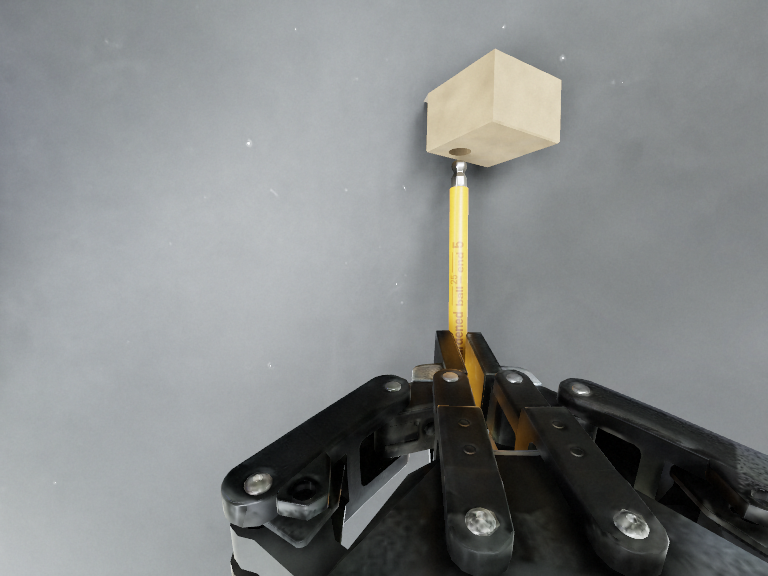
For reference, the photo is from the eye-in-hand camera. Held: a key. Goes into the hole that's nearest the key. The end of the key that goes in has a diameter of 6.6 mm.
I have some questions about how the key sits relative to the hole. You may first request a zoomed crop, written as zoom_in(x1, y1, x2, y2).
zoom_in(420, 130, 520, 230)
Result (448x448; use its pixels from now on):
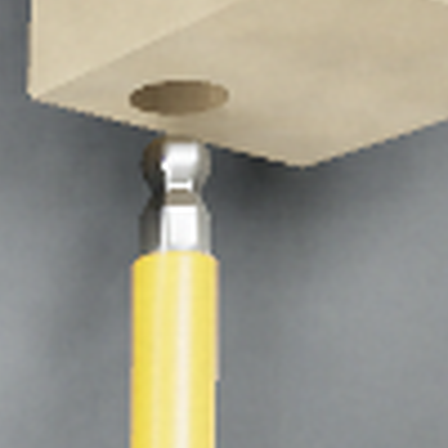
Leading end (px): (175, 141)
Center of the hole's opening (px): (178, 98)
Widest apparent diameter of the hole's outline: 102 px
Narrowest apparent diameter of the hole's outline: 35 px
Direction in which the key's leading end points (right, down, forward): [0.01, -1.00, 0.02]
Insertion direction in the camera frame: [0.03, -1.00, 0.01]
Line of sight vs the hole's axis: 71 degrees
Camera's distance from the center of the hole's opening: 17.6 cm
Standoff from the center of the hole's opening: 2 mm
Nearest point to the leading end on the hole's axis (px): (177, 124)
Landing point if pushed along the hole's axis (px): (176, 115)
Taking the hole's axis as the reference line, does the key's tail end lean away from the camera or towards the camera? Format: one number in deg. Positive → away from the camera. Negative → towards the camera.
-1
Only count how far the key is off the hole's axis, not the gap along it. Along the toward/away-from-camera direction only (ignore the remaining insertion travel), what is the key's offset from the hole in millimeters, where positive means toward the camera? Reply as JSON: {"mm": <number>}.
{"mm": -5}
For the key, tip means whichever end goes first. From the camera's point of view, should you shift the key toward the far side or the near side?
The near side
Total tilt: 1 degree
